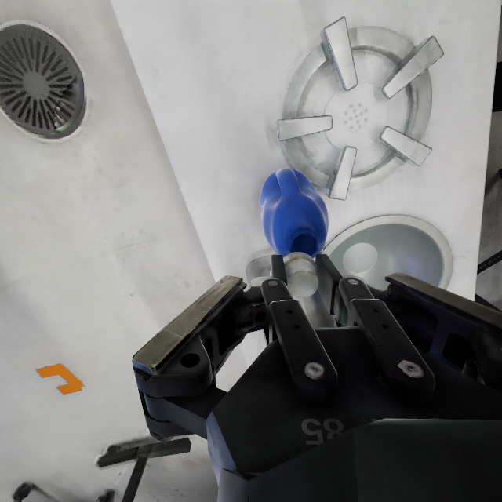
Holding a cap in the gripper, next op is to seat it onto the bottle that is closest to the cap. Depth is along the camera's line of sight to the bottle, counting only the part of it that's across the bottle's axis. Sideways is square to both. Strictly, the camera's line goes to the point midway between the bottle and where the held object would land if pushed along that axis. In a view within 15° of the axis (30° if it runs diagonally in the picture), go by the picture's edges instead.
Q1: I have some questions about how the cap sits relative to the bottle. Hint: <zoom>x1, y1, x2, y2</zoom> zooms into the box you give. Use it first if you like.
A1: <zoom>250, 210, 350, 310</zoom>
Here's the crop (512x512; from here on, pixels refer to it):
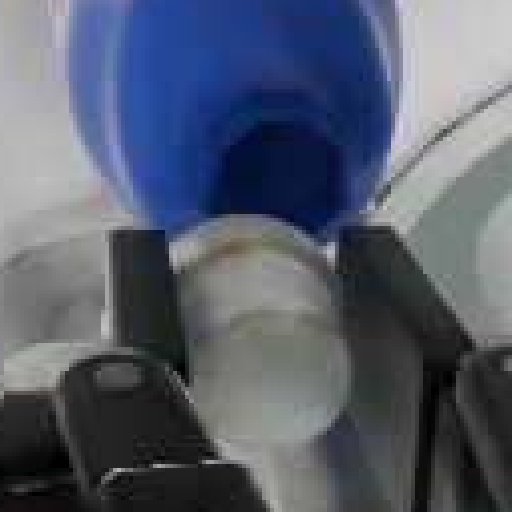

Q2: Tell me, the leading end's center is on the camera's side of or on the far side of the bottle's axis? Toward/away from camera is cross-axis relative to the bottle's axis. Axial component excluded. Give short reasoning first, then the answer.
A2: Leading end at (240, 299), bottle at (280, 179)
Gap along the axis ≈ 3.4 mm
Pushed straight on, it lands at (236, 287)
Its miss has a component of 87.0 px away from the camera
Scale that way ≈ 6.79 px/mm
Offset = 87.0 / 6.79 = 12.8 mm
=> far side

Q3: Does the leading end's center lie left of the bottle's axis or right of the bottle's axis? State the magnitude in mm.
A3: left, 10.4 mm

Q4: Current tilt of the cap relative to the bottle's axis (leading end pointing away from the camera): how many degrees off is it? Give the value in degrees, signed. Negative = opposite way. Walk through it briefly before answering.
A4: Leading end at (240, 299)
20 mm back along its center line: (264, 368)
If it were straight, that would be at (265, 379)
The difference has a component of 11.0 px towards the camera
At about 7.27 px/mm, that's 11.0 / 7.27 = 1.5 mm
Its rear end leans asin(1.5 / 20) = 4° that way, so its leading end points away from the camera
=> 4
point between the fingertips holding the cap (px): (246, 297)
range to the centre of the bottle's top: 17.7 cm
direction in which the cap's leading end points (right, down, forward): [0.02, -0.34, 0.94]
